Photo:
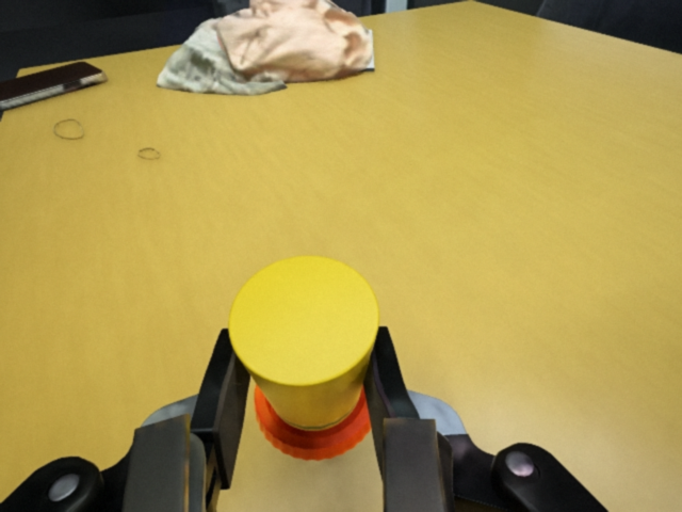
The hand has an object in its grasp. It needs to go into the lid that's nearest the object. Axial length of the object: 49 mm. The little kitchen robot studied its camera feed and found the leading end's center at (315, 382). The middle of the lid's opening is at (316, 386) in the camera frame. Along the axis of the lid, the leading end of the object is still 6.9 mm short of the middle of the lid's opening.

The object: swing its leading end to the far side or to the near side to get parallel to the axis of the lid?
Near side
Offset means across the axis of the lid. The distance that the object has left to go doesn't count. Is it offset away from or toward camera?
Toward
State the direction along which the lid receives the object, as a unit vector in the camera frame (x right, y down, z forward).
[0.03, 0.73, 0.68]
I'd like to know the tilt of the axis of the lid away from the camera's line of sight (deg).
29.6°
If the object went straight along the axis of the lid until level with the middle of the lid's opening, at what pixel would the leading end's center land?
(316, 392)
